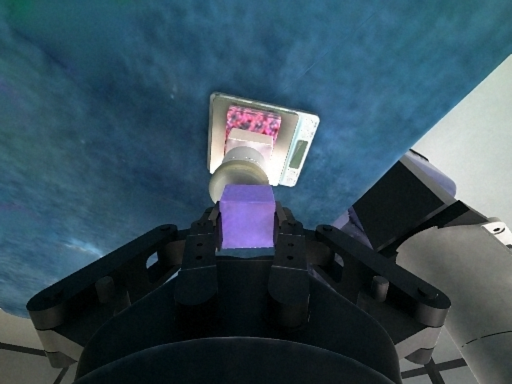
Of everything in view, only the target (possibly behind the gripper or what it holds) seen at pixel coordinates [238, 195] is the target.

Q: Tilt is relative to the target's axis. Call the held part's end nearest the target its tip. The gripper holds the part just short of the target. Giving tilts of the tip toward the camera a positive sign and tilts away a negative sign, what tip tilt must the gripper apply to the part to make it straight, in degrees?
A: +15.2°
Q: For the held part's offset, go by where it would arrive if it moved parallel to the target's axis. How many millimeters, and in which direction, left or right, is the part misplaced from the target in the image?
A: 9.9 mm, right
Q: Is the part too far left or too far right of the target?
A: right
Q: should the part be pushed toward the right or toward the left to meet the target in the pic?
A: toward the left
